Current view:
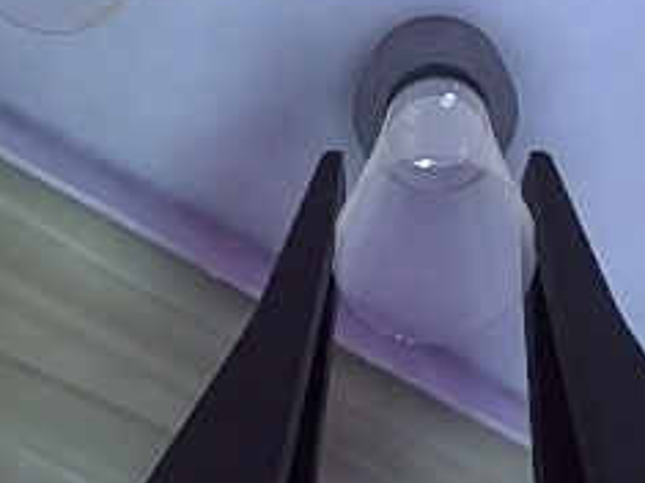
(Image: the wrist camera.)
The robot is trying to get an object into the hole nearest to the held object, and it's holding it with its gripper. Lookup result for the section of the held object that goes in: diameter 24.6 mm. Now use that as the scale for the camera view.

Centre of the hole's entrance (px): [436, 113]
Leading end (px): [437, 124]
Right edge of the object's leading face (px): [489, 123]
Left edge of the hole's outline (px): [384, 115]
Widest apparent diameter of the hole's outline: 104 px
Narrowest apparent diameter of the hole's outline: 100 px
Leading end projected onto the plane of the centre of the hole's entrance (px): [437, 112]
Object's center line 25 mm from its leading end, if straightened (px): [438, 160]
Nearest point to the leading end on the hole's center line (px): [436, 126]
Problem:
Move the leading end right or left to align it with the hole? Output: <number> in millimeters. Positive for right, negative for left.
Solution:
0
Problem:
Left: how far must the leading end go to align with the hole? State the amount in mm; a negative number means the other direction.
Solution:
0
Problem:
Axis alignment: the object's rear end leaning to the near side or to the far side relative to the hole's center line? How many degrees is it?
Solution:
5° to the far side
